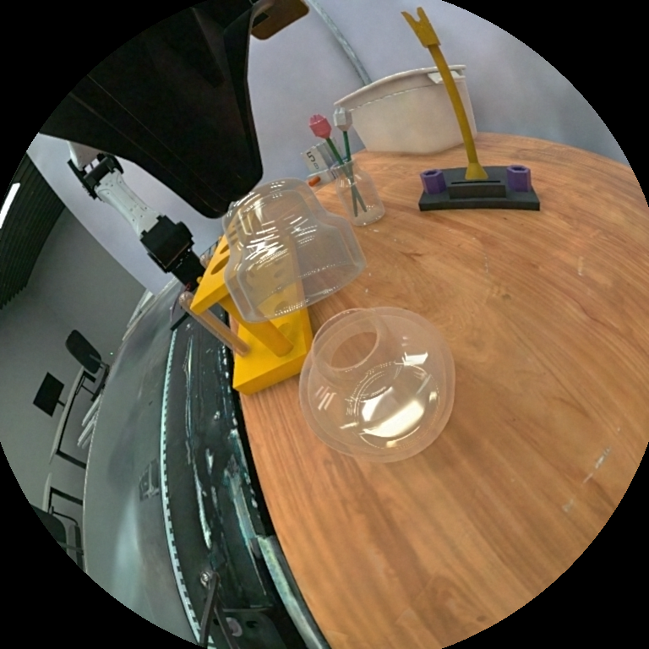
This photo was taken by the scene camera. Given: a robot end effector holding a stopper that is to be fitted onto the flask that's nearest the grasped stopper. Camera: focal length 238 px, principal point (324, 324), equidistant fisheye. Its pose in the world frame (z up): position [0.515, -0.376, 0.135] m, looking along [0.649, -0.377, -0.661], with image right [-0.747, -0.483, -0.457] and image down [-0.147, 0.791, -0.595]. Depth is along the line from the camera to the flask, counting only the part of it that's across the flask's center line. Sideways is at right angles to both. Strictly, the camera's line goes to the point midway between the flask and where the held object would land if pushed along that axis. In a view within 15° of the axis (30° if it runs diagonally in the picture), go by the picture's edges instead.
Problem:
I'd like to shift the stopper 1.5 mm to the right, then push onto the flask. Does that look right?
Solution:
No. Swing the stopper's upper end 11° to the left and 20° toward the viewer, pivoting on its leading end. Then make that move, and guide it straight on.
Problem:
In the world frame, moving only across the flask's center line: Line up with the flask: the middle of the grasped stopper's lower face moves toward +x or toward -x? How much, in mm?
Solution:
1.4 mm -x
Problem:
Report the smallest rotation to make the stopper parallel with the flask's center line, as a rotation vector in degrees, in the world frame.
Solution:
[-20, -10, 0]
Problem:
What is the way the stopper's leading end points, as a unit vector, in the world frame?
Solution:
[-0.18, 0.34, -0.92]
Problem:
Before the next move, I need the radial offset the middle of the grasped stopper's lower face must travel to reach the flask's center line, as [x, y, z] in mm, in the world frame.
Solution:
[-1.4, -0.8, 0.0]
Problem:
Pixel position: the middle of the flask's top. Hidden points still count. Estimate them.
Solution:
(345, 338)
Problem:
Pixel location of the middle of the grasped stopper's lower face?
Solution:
(304, 288)
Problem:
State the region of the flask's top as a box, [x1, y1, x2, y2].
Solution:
[310, 306, 385, 375]
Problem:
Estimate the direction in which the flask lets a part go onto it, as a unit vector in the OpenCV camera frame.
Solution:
[0.46, 0.59, 0.66]
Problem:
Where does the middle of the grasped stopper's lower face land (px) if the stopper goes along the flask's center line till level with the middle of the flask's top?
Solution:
(341, 339)
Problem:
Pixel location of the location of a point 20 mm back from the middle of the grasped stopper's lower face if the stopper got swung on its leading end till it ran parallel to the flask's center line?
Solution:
(264, 235)
